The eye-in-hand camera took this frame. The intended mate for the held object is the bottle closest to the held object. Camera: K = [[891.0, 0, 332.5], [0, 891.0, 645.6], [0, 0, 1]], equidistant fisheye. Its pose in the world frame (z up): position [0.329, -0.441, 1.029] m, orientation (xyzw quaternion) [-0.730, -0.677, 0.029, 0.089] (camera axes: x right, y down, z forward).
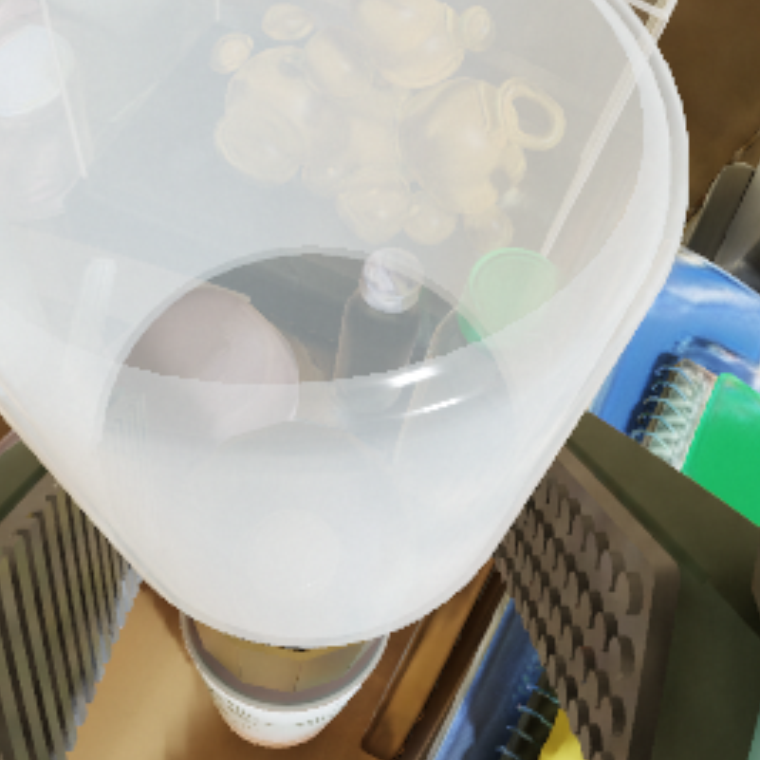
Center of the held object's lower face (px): (307, 429)
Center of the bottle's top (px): (295, 535)
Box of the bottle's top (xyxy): [172, 422, 417, 657]
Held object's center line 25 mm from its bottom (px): (300, 316)
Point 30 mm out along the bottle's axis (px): (304, 468)
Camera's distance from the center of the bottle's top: 14.5 cm
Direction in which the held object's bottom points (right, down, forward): [0.00, 0.14, 0.99]
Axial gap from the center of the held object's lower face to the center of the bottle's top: 50.4 mm
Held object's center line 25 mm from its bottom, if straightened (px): (323, 308)
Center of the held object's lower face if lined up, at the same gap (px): (313, 401)
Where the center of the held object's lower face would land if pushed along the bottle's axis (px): (291, 555)
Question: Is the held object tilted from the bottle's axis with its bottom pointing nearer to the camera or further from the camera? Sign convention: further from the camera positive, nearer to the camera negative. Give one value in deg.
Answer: 2
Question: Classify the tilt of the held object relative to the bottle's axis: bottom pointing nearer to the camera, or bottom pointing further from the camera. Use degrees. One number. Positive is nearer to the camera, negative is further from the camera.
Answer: -2
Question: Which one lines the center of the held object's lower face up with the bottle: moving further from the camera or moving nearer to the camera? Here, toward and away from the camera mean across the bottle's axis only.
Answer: Further
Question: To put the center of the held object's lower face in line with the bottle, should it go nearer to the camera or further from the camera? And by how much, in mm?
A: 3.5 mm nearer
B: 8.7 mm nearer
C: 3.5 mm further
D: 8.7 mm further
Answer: C
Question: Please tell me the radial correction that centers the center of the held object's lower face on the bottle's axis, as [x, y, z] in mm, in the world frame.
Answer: [-3.4, 0.8, 0.0]
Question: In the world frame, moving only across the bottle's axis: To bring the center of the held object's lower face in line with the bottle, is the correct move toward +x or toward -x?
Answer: -x
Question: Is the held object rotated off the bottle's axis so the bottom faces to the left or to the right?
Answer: Right
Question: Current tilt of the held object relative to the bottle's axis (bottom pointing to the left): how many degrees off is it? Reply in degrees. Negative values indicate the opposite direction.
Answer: -4
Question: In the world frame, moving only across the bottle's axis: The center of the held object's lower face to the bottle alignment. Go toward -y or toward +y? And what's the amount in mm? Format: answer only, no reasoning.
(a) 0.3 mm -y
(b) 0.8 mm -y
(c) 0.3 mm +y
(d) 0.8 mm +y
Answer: d
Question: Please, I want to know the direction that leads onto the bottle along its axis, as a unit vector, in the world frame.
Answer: [0.00, 0.00, -1.00]
